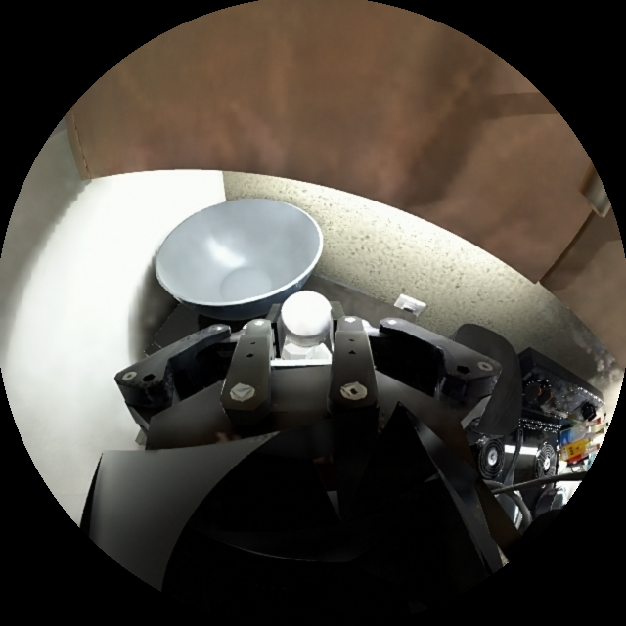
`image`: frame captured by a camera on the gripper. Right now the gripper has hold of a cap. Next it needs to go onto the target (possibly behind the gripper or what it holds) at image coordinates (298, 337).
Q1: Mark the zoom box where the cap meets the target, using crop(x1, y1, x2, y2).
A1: crop(250, 280, 350, 380)
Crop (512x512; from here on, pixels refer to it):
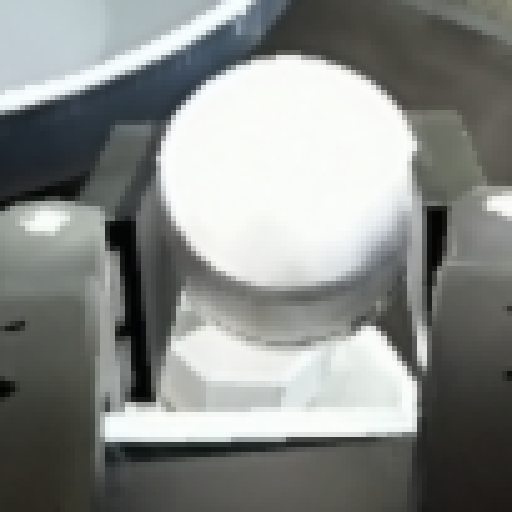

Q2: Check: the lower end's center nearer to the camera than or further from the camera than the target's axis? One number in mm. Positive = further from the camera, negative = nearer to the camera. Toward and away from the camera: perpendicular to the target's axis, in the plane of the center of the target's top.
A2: 5.5

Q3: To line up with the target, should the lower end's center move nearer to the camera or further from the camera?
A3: nearer

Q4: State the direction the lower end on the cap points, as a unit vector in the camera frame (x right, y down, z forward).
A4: [0.01, 0.36, 0.93]

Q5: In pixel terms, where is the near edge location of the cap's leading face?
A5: (280, 355)

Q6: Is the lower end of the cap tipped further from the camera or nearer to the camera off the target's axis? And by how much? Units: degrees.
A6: 14° further

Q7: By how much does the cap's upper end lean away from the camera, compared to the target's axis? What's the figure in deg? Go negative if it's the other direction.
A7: -14

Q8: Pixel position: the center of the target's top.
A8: (246, 298)

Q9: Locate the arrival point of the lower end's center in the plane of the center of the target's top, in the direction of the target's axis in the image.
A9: (286, 267)

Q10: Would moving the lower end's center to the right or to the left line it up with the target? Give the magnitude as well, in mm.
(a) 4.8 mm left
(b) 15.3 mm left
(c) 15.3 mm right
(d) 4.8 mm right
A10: a

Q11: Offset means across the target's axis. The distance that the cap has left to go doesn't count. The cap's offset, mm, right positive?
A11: 4.8 mm

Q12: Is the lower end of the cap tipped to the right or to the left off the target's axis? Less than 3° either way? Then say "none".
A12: right

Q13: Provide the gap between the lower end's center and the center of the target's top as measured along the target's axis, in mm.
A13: 8.4
